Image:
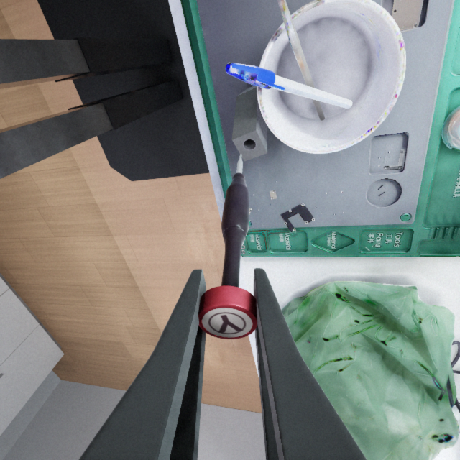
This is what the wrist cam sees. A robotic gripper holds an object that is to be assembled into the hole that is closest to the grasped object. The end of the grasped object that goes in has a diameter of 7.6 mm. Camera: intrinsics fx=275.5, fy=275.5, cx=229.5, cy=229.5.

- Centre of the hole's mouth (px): x=249, y=144
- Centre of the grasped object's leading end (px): x=240, y=154
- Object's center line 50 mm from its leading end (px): x=237, y=191
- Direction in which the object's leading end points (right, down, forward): [0.06, -0.61, 0.79]
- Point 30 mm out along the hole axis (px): x=248, y=174
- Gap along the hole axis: 7.0 mm
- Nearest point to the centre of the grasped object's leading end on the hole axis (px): x=249, y=151
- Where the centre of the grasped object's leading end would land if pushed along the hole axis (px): x=241, y=147

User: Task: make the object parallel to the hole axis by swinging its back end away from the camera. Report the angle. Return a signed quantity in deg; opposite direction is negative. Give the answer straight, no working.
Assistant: 15

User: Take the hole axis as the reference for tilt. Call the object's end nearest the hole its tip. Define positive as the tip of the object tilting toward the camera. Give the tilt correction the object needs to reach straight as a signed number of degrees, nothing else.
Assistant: 15

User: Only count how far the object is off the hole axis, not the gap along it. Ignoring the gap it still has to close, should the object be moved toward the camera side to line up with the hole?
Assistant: Yes

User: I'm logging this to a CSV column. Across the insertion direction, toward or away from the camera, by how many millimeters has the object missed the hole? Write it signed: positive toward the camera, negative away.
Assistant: -2.8
